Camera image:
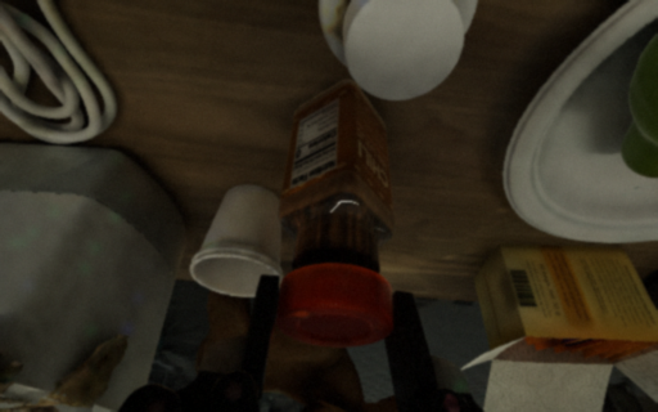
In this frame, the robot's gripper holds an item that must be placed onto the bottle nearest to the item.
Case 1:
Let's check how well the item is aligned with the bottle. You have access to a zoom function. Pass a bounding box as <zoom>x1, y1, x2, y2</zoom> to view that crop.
<zoom>250, 180, 440, 370</zoom>
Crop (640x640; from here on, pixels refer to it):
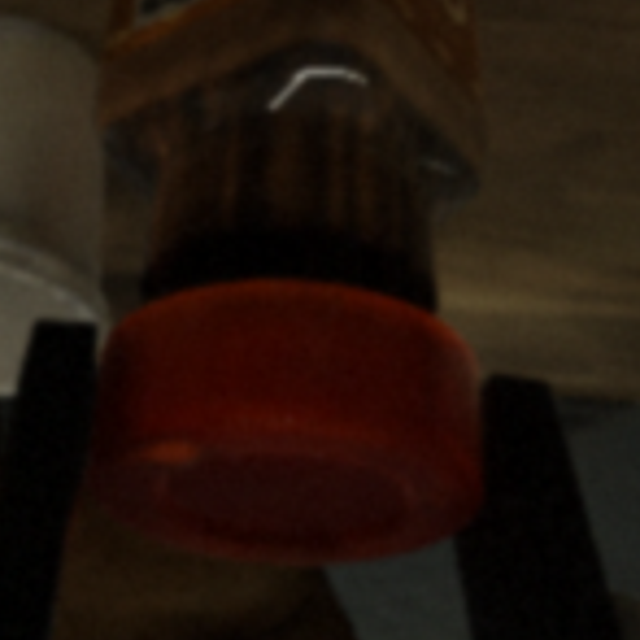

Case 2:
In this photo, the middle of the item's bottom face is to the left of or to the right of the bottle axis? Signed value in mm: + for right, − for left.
+0.2

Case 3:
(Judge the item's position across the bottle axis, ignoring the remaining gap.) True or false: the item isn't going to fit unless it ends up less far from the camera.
False

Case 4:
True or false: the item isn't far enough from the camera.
True

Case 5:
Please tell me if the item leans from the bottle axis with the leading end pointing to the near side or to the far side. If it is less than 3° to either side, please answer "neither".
neither

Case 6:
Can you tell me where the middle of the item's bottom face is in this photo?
(288, 374)

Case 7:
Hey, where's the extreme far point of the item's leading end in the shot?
(285, 449)

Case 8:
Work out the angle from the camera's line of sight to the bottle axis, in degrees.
62

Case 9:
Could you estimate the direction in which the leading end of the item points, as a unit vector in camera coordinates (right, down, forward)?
[0.04, -0.77, 0.63]

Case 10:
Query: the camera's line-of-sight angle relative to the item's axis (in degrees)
64

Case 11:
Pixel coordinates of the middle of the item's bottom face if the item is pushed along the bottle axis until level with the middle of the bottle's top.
(290, 296)

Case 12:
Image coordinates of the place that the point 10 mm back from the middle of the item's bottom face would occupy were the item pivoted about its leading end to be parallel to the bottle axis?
(285, 457)

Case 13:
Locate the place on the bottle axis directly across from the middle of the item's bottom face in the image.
(285, 380)
